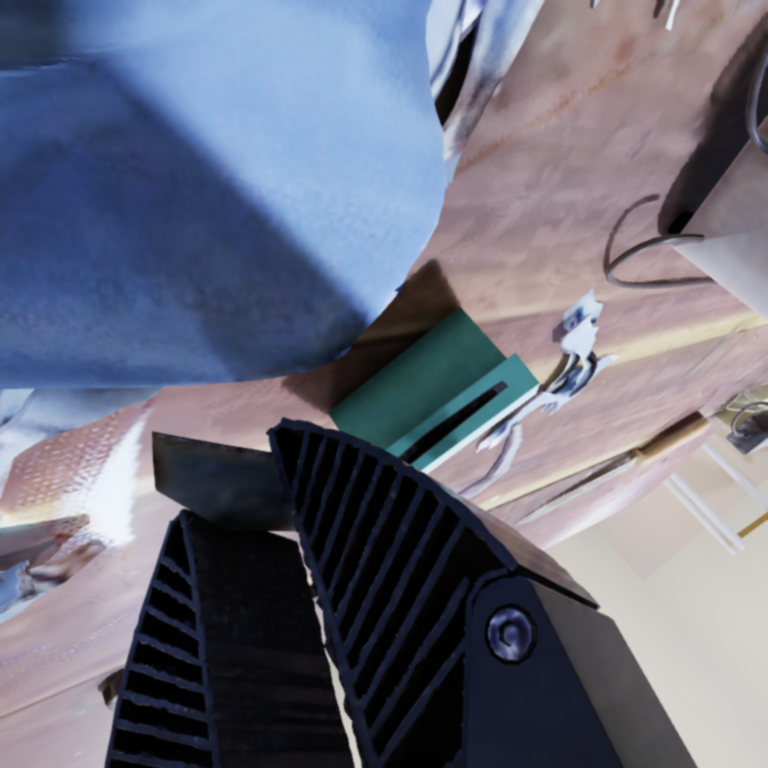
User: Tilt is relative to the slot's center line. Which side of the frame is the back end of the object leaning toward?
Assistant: Left

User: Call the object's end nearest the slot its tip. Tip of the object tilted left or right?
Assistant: Right

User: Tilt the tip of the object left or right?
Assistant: Left

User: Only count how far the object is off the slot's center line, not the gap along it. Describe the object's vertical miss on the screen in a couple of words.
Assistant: Too far down

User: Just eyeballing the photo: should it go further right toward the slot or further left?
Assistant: It should go further left.

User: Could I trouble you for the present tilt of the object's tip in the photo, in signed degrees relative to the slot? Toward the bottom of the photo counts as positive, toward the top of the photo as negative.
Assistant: +4°

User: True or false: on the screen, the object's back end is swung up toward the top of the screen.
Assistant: True

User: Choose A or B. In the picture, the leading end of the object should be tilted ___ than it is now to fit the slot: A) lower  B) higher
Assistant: B
